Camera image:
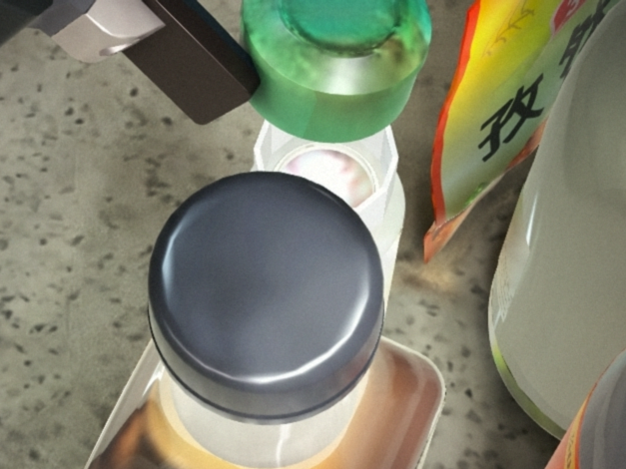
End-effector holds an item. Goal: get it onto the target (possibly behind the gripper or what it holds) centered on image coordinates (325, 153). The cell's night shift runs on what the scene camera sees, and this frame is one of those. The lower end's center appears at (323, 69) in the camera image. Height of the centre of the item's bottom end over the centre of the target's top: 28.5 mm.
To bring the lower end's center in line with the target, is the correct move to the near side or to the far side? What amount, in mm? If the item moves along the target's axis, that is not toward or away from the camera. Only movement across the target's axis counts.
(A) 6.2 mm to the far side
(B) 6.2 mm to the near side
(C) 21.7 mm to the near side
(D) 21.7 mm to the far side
B
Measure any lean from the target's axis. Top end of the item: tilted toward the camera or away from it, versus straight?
Away
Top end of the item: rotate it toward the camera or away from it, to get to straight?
Toward
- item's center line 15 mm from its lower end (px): (335, 28)
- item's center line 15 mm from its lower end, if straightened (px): (325, 35)
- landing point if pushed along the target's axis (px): (319, 129)
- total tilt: 11 degrees
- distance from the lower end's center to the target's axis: 6.5 mm
